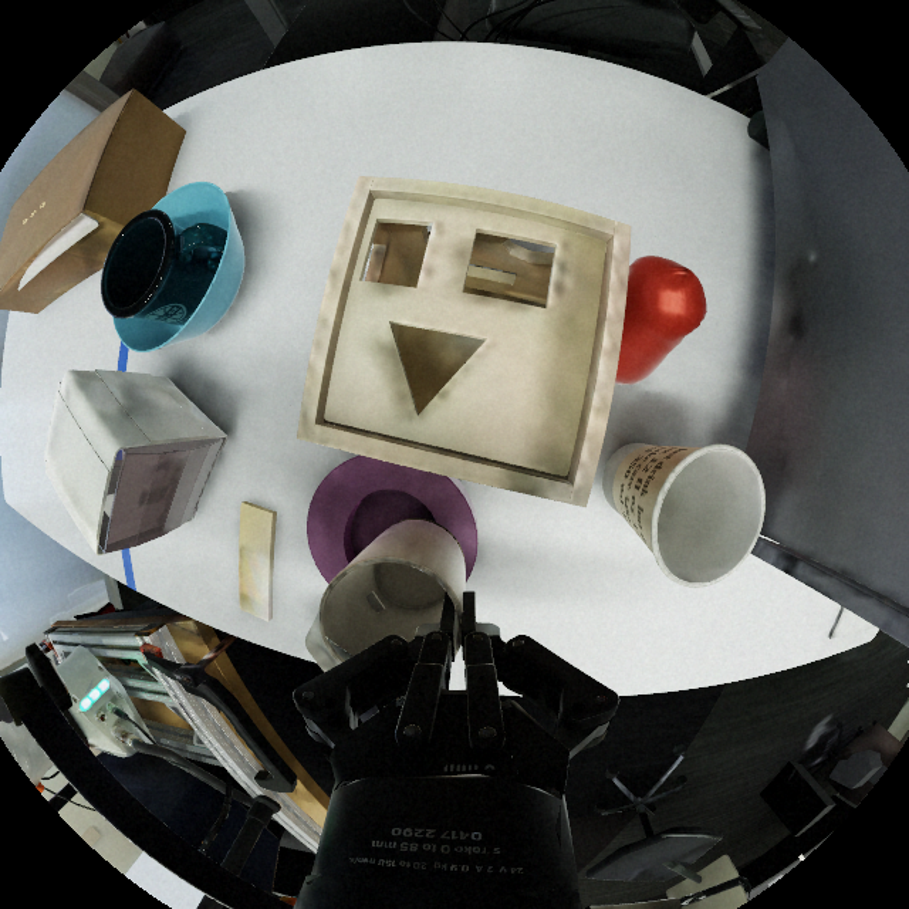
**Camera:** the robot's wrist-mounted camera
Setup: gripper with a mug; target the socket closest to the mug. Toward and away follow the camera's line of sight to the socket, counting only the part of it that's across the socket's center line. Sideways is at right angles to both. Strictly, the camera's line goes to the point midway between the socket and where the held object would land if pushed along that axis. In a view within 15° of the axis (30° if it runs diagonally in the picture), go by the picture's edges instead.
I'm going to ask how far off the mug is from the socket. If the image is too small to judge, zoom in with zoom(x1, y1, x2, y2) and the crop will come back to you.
zoom(270, 420, 540, 690)
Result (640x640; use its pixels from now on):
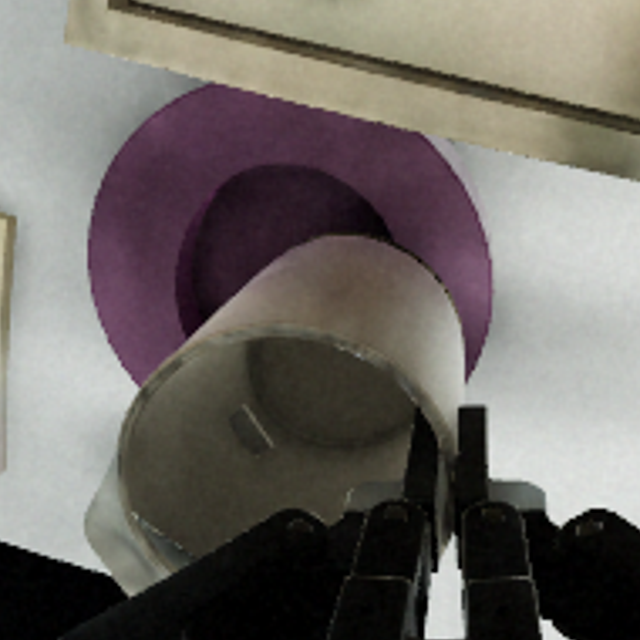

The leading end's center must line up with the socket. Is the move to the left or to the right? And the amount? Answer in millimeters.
Left, 29.3 mm

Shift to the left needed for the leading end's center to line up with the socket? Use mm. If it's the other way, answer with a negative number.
29.3

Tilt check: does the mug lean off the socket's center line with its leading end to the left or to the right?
Right

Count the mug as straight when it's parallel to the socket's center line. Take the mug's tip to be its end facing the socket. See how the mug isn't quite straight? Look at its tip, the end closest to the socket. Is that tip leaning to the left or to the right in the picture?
Right

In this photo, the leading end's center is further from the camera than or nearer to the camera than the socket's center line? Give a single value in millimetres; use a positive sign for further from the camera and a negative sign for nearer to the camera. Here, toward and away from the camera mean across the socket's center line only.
6.8

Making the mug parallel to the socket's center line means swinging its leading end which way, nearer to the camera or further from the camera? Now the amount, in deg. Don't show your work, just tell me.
Nearer, 5 degrees

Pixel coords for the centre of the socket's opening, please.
[279, 286]

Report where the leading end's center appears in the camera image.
[343, 349]

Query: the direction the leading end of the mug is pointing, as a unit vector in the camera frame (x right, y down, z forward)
[0.06, -0.01, 1.00]

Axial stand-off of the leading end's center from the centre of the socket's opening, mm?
Unclear from this far: probably 0 to 21 mm. A closer look would settle it.

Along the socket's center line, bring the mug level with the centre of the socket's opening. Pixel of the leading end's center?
[346, 343]

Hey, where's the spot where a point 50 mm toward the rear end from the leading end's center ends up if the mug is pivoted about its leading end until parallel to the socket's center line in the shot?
[315, 418]
